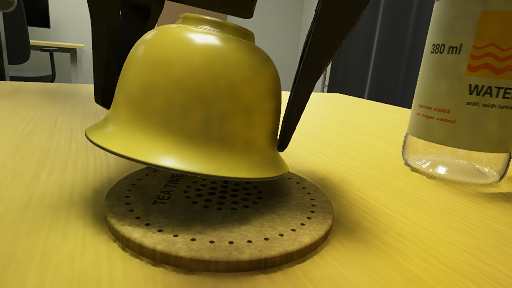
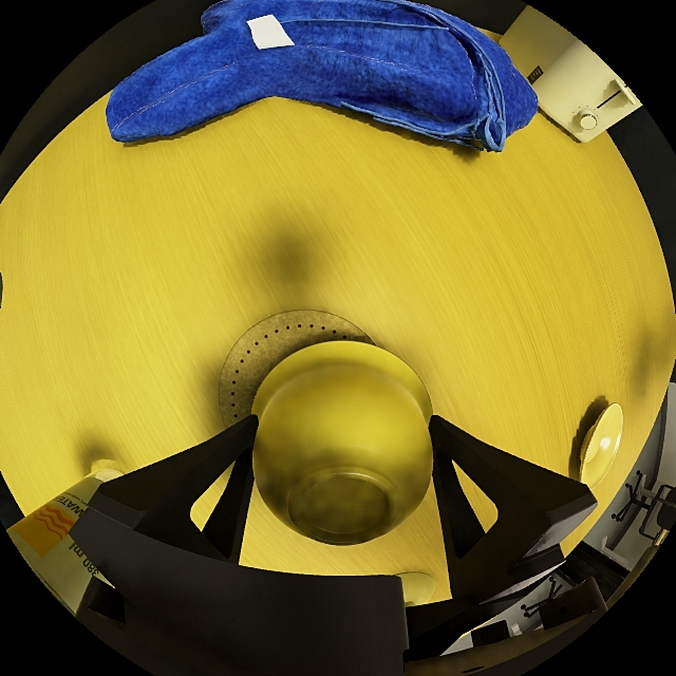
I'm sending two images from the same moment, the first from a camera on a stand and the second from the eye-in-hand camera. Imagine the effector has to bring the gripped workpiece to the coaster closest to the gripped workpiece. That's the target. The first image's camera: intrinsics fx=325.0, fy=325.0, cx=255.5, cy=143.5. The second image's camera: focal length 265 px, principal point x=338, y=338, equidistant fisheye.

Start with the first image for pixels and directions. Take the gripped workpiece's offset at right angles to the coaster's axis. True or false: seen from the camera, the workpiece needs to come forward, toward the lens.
True

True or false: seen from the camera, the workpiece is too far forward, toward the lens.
False

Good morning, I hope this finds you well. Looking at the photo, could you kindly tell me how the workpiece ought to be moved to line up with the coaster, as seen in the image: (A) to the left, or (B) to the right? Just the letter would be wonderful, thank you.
B

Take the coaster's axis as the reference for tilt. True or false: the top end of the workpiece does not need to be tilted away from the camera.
True

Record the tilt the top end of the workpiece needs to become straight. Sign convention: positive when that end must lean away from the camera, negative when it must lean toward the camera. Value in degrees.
-5°

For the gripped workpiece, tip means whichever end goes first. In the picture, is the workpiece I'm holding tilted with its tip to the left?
Yes

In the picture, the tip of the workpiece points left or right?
left
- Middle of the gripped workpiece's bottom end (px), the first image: x=193, y=149
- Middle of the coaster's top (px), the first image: x=223, y=192
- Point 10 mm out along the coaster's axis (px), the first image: x=225, y=170
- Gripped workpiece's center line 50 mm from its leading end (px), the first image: x=215, y=40
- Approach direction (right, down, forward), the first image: [-0.09, 0.96, 0.27]
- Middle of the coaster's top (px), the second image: x=305, y=400
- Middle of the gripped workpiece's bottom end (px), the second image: x=342, y=432
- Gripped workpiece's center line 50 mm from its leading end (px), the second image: x=342, y=499
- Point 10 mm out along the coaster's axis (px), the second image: x=305, y=405
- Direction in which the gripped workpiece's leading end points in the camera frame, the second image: [0.02, -0.10, 0.99]
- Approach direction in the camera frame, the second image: [-0.12, 0.01, 0.99]
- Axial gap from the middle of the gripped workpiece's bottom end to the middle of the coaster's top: 13.8 mm
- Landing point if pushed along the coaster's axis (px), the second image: x=338, y=424
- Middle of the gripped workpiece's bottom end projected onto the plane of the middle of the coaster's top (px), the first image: x=192, y=176

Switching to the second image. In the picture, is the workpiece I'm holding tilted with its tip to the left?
No
